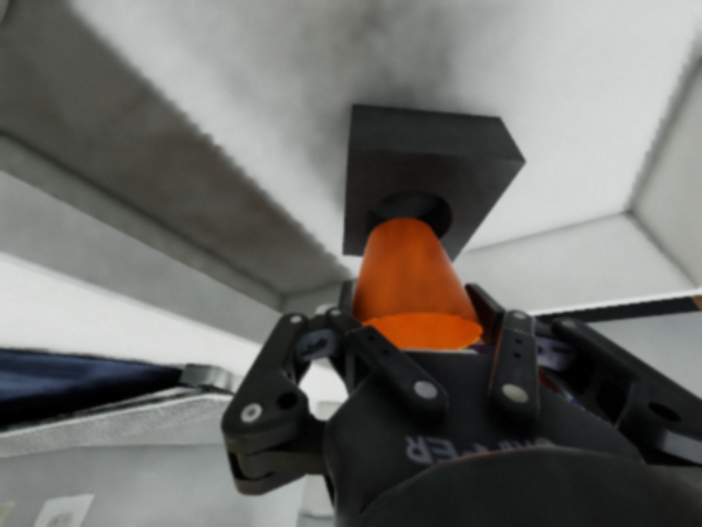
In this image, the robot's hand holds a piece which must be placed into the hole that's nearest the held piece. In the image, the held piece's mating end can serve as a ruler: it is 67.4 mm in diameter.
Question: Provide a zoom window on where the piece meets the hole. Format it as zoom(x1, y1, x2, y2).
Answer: zoom(270, 160, 500, 390)
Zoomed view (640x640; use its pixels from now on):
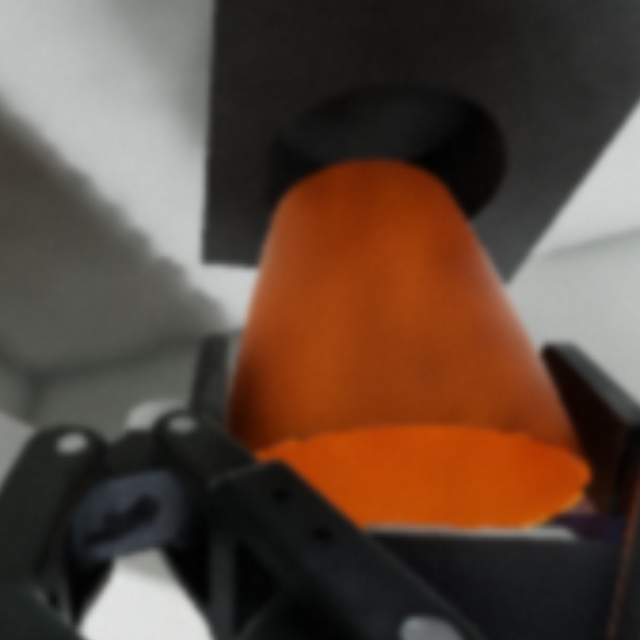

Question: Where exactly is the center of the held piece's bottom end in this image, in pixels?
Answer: x=361, y=222

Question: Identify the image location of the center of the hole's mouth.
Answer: x=380, y=180

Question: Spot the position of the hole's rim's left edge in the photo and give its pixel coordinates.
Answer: x=262, y=194

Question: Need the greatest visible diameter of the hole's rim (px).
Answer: 249 px

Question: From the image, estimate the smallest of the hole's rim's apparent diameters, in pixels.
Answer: 166 px

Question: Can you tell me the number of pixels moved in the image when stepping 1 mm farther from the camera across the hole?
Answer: 2.3

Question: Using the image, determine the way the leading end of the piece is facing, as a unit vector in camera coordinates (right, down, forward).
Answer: [0.03, -0.81, 0.58]

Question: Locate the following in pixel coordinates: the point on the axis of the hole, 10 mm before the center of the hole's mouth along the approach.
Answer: x=382, y=205

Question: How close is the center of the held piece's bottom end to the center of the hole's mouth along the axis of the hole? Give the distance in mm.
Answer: 19 mm

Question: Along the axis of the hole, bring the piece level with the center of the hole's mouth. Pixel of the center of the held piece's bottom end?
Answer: x=357, y=174

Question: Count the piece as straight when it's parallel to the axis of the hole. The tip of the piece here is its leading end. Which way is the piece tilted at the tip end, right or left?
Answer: Left

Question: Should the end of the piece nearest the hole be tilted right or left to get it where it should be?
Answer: right

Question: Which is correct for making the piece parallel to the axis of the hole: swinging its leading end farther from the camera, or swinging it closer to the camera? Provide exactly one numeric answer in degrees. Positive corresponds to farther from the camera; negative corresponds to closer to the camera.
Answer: -1.4

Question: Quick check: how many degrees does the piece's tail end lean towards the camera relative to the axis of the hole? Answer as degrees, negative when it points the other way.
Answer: 1.4
